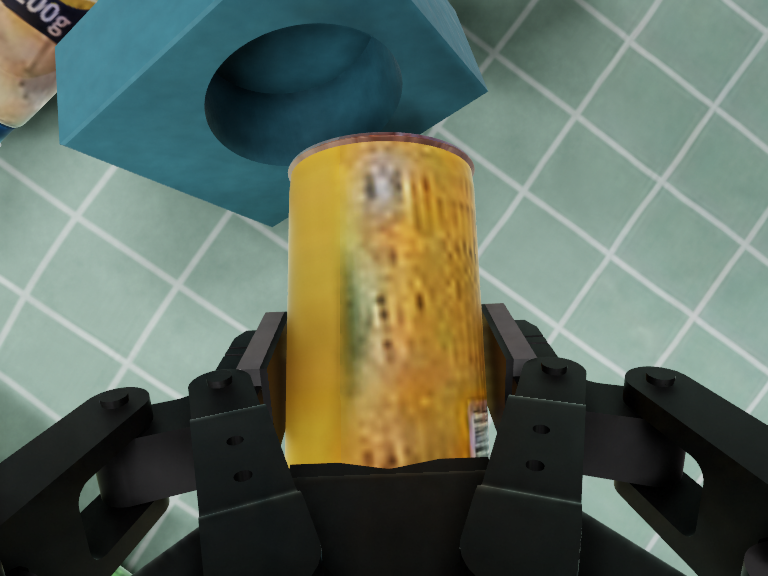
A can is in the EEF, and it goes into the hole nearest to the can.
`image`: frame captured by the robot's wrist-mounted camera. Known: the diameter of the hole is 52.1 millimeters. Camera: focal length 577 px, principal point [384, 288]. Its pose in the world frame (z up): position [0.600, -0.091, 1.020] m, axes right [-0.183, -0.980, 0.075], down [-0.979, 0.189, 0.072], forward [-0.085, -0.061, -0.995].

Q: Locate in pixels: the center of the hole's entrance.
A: [307, 105]
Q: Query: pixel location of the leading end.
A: [381, 173]
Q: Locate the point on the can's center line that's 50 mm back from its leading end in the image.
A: [385, 357]
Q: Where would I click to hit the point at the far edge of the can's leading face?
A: [389, 203]
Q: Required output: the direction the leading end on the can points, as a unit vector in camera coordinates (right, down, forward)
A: [-0.02, -0.98, 0.19]
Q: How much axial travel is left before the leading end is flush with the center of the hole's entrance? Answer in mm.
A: 18 mm
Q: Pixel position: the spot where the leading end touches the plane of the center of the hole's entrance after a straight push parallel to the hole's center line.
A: [365, 121]
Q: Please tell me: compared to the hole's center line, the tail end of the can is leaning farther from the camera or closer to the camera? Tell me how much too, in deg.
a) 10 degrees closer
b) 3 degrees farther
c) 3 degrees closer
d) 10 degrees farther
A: d
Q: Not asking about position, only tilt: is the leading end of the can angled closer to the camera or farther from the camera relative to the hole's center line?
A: Closer
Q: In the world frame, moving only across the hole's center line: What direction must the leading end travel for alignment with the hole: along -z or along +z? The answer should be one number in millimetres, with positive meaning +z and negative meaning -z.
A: +11
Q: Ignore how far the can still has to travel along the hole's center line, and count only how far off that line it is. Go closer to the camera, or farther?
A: Closer.
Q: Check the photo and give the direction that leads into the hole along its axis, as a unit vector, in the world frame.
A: [0.89, 0.05, -0.45]
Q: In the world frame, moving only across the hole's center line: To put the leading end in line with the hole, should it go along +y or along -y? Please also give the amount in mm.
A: +y, 15 mm
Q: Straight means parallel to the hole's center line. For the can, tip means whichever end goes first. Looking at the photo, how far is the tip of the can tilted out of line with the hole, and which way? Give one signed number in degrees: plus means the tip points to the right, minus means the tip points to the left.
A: 14°
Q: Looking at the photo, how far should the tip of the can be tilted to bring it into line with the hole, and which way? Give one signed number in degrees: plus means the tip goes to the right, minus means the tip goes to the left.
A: -14°
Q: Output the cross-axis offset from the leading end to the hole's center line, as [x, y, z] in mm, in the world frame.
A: [4.5, 15.4, 10.6]
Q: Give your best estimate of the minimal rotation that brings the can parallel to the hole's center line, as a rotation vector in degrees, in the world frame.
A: [5, 11, 12]
